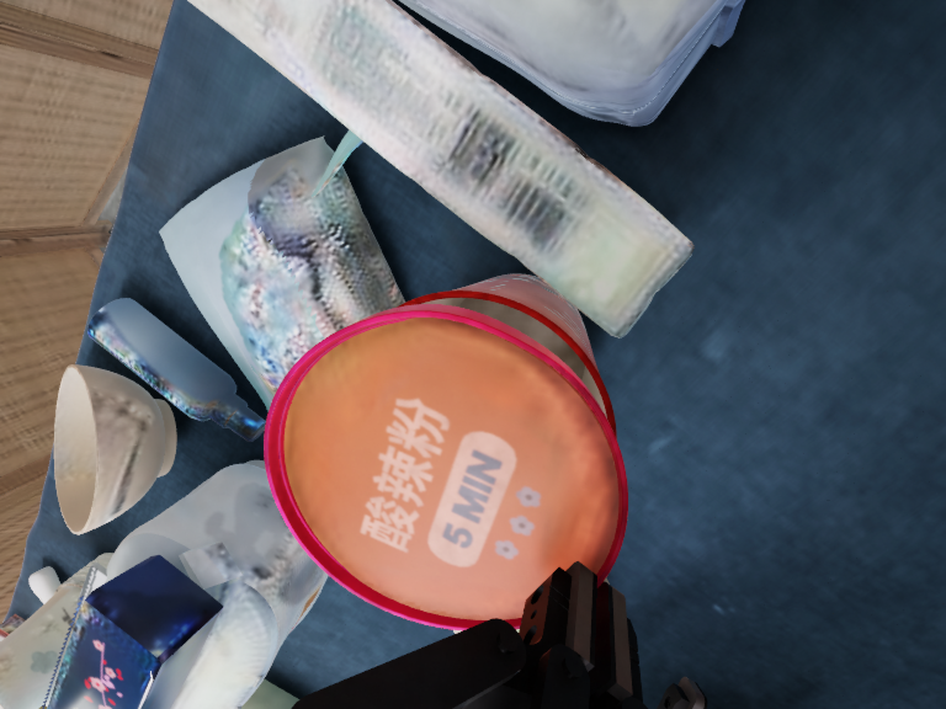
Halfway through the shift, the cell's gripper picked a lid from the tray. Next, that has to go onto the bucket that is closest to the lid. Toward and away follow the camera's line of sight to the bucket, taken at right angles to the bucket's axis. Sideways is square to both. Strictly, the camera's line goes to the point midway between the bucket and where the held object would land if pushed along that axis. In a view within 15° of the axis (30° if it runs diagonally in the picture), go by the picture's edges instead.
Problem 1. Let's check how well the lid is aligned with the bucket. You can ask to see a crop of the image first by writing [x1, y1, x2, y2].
[240, 100, 750, 610]
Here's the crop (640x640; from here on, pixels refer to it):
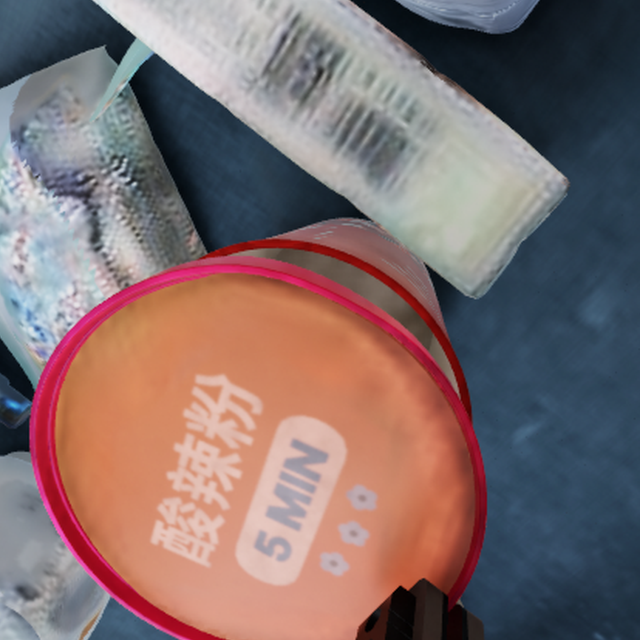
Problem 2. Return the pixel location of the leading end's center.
(258, 465)
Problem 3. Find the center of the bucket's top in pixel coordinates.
(288, 418)
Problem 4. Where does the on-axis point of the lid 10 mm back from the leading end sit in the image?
(247, 485)
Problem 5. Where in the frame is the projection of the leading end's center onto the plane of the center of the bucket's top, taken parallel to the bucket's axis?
(279, 428)
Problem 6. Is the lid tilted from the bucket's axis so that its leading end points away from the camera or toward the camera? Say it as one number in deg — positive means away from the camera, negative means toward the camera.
2
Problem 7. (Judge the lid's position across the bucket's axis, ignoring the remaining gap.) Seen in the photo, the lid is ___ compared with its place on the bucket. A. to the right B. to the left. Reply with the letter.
B
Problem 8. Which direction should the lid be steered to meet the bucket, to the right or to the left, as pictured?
It should be steered to the right.
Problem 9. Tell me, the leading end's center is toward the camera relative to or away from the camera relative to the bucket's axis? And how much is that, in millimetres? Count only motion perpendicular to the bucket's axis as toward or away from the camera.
4.8 mm away
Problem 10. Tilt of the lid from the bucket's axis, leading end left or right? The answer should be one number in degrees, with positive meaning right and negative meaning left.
0
